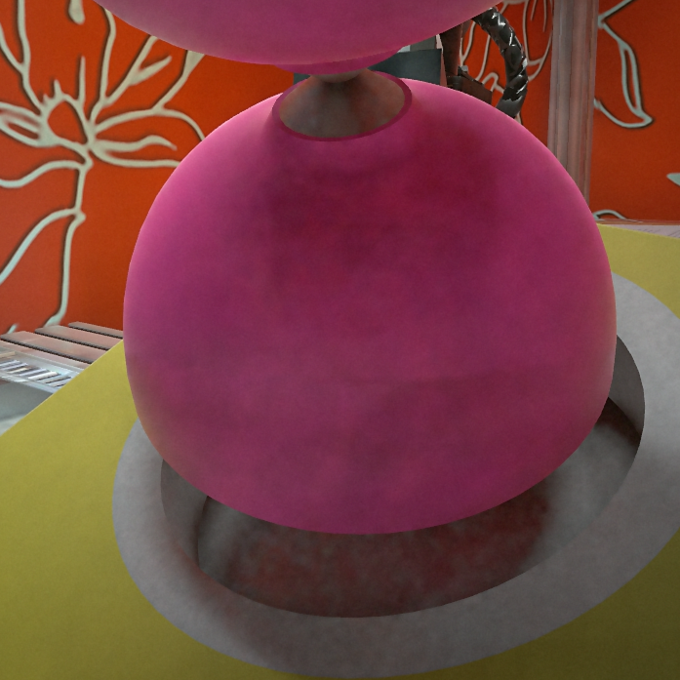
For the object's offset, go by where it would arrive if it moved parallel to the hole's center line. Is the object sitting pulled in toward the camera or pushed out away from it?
Pushed out away from the camera, 8.5 mm.
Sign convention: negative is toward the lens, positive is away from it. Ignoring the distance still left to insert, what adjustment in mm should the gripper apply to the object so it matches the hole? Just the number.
-8.5
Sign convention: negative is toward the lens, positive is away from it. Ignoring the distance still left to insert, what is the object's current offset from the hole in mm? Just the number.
8.5
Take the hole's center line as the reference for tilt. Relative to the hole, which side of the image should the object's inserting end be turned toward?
Right
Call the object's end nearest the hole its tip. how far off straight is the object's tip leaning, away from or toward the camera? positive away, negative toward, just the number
+8°
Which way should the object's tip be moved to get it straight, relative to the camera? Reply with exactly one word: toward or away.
toward
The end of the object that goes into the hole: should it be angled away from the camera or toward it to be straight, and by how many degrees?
Toward the camera, 8°
